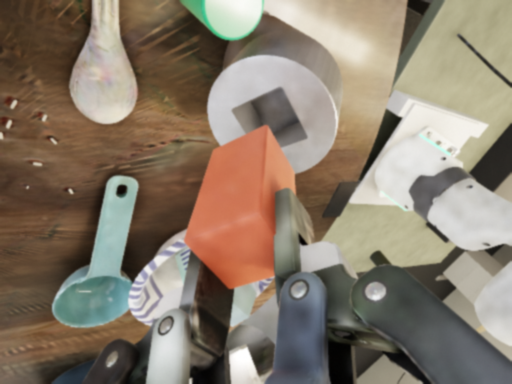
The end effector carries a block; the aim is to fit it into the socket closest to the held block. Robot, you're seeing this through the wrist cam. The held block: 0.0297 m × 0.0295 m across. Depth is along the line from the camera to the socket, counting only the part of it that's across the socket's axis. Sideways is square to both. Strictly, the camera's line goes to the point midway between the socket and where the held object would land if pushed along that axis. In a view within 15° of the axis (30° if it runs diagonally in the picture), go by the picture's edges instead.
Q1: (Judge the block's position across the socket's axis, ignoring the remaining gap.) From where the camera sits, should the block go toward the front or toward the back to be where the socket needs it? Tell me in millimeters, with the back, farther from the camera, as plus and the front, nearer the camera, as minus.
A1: -2.2 mm
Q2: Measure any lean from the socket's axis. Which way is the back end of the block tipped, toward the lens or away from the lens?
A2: Toward the lens
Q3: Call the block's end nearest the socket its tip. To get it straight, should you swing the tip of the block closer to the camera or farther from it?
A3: closer
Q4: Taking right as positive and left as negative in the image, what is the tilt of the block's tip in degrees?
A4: -9°
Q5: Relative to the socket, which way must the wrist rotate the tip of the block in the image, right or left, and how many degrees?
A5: Right, 9 degrees
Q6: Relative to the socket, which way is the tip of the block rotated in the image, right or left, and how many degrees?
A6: Left, 9 degrees
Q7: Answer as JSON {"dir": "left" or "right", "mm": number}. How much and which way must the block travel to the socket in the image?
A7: {"dir": "left", "mm": 1.0}
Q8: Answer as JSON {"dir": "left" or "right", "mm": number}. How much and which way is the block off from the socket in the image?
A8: {"dir": "right", "mm": 1.0}
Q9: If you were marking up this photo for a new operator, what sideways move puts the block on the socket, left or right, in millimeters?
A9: Left, 1.0 mm
